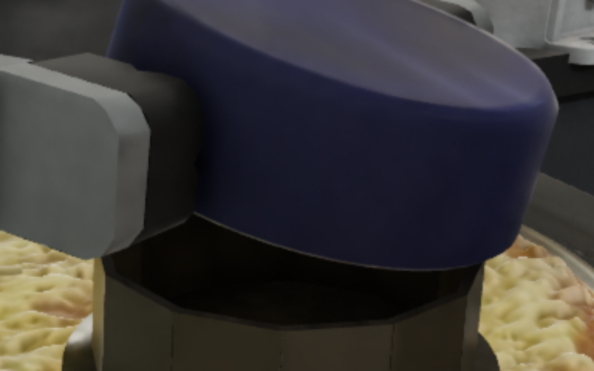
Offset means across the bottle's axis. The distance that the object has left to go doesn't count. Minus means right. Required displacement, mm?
1 mm

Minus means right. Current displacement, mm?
-1 mm

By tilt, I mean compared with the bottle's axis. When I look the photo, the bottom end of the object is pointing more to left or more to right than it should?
left

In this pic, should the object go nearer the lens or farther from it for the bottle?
Nearer
